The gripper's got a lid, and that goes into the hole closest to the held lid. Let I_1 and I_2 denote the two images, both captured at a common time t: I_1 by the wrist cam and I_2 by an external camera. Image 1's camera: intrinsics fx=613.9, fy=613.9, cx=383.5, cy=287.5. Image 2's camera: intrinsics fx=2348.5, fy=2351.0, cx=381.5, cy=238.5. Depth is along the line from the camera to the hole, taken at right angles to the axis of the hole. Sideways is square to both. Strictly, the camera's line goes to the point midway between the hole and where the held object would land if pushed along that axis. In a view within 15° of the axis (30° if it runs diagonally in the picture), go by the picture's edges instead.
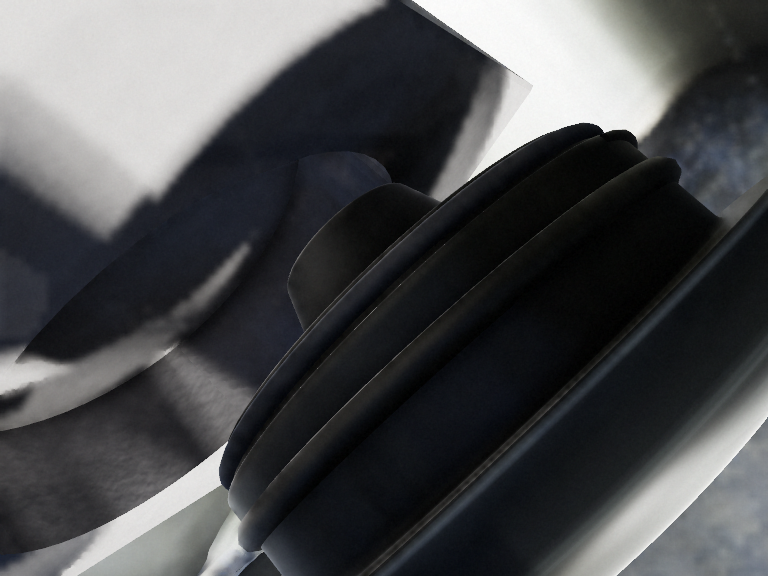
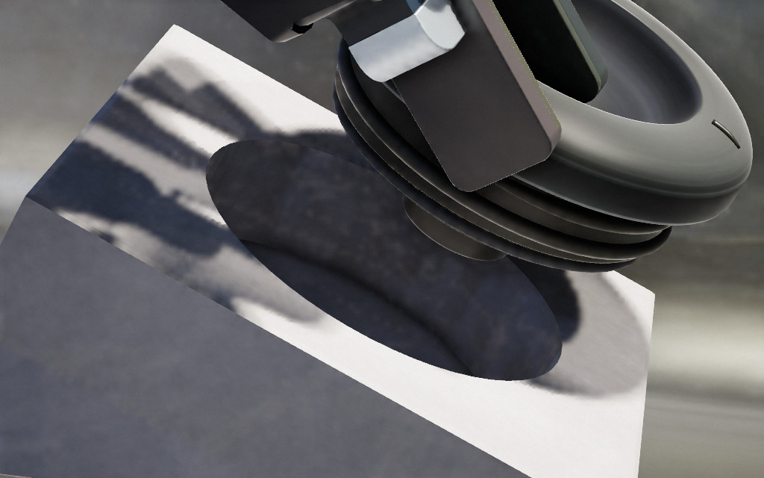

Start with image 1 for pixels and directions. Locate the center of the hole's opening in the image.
(222, 357)
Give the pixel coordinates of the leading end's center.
(348, 241)
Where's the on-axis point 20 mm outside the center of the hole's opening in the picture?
(310, 447)
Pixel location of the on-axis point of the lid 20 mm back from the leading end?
(437, 335)
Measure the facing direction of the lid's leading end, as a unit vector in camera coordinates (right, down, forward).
[-0.67, -0.70, 0.24]
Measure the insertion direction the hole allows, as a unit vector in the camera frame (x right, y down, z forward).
[-0.72, -0.64, 0.26]
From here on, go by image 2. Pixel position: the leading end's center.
(454, 224)
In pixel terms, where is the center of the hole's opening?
(386, 254)
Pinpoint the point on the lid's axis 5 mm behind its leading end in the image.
(466, 205)
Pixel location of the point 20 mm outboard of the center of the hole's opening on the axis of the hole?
(435, 170)
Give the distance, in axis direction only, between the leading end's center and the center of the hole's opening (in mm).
3.1
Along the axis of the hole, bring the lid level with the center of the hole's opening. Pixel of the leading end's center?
(447, 236)
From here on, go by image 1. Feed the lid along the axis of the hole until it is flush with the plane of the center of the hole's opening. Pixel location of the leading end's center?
(333, 229)
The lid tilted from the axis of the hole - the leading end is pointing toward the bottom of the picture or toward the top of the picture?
Up
